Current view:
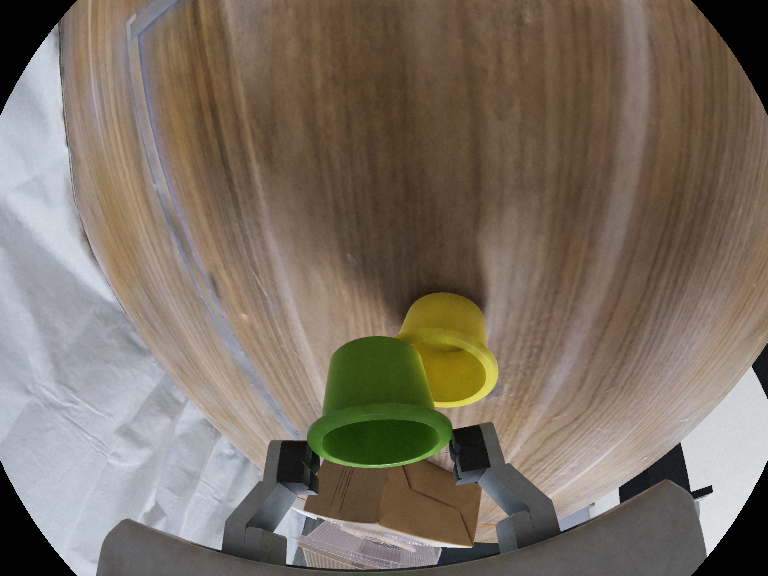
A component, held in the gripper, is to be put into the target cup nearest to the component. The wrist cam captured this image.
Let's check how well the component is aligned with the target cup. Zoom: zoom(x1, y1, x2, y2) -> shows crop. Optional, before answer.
zoom(210, 200, 520, 510)
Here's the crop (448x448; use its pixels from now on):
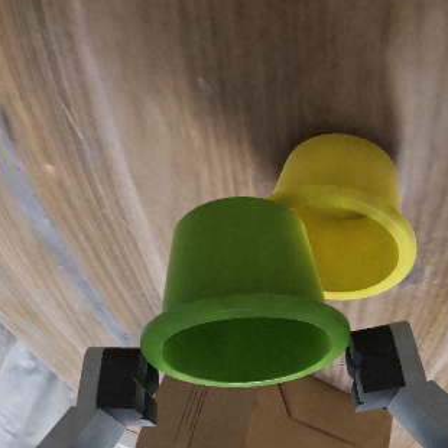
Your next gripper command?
Tilt the component's back end 19° left and 3° away from the camera, pivoting on its leading end. Move the component 26.8 mm right and 5.5 mm away from the camera. Then slide it straight in.
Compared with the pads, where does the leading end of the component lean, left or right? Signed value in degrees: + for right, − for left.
-1
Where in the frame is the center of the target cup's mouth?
(327, 255)
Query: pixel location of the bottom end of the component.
(239, 241)
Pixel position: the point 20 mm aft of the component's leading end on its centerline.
(243, 300)
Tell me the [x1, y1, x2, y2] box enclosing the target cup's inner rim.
[259, 206, 399, 293]
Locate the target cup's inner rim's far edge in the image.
(312, 290)
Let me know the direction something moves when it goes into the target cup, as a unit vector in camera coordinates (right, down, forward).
[0.26, -0.58, 0.77]
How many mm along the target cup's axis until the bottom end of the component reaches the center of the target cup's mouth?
7.5 mm
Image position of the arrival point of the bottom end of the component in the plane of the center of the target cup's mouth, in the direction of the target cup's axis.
(246, 223)
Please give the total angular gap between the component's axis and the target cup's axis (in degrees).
19
